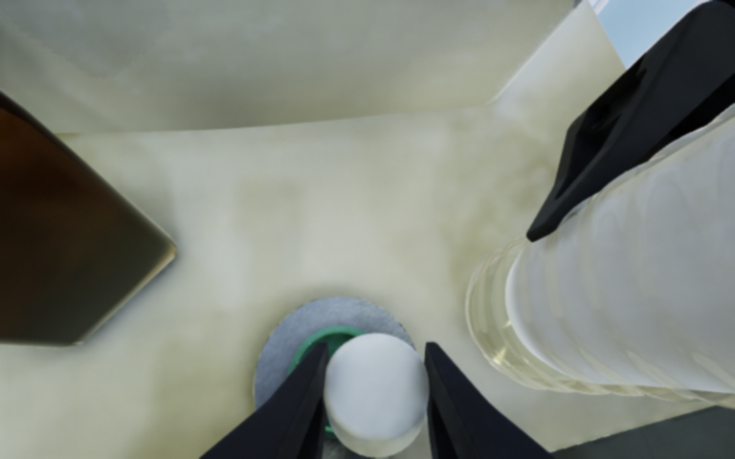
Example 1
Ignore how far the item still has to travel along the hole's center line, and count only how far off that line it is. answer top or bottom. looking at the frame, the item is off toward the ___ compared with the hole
bottom
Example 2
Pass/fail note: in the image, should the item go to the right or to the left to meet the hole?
To the left
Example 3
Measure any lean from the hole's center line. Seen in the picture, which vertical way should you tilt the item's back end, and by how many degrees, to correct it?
Down, 25°
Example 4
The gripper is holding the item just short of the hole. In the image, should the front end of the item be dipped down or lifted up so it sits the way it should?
up
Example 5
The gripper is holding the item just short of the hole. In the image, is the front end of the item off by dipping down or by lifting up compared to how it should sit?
down
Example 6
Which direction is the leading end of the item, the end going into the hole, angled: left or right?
right
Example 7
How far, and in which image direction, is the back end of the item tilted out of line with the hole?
9° to the left
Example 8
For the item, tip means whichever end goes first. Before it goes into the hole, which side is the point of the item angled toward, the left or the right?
It's angled toward the right.
